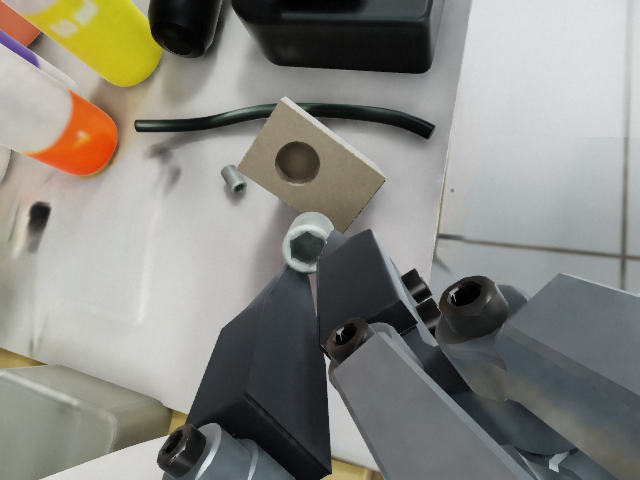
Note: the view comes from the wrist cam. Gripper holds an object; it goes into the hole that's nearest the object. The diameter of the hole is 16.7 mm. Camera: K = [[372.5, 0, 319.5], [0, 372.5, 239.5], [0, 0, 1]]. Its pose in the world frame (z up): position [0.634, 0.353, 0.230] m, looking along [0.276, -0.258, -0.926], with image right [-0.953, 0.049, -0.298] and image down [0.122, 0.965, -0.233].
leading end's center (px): (312, 233)
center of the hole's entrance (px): (297, 164)
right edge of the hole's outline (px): (320, 164)
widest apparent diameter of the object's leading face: 45 px
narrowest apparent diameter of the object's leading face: 43 px
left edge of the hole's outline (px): (274, 164)
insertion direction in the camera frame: [-0.02, -0.39, 0.92]
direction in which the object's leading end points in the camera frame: [0.05, -0.29, 0.96]
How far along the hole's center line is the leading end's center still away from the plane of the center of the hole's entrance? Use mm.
Unclear from nearly end-on: roughly 28 to 43 mm. A side view would help.
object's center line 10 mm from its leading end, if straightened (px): (312, 246)
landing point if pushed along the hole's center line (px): (312, 201)
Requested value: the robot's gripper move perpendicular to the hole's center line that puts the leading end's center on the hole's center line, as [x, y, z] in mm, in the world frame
[1.8, -11.7, 10.0]
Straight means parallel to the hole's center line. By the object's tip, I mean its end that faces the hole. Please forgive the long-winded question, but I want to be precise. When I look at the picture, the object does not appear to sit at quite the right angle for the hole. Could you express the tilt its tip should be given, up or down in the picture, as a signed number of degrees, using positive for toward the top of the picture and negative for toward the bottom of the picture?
+6°
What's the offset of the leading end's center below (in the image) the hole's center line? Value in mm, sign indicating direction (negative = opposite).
14.6
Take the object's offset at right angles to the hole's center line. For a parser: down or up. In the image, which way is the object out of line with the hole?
down
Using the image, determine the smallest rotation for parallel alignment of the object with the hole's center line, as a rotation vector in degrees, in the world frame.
[-7, -3, 1]
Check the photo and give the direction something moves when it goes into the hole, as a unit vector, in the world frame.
[0.23, -0.61, -0.76]
